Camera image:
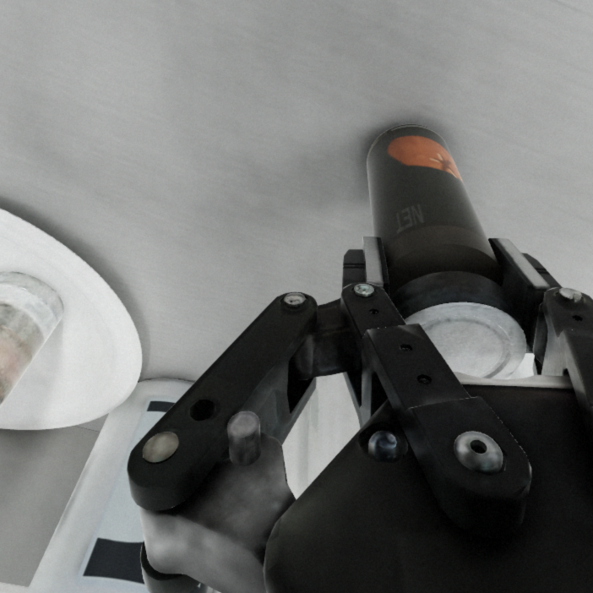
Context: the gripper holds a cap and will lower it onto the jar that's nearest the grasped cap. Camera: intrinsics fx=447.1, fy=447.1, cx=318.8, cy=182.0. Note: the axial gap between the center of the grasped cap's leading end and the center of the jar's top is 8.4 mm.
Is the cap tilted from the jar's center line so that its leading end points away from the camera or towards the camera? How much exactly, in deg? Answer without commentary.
0°
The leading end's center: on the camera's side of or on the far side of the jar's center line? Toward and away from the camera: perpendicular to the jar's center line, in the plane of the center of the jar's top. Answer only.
far side
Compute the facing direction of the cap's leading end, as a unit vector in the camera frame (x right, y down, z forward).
[0.04, -0.52, 0.85]
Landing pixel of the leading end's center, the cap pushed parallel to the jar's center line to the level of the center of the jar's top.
(440, 299)
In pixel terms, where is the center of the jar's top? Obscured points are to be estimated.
(440, 291)
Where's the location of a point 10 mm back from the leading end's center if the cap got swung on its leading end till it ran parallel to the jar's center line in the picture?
(452, 346)
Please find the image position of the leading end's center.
(445, 319)
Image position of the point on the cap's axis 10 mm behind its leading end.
(452, 345)
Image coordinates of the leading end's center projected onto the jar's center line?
(445, 311)
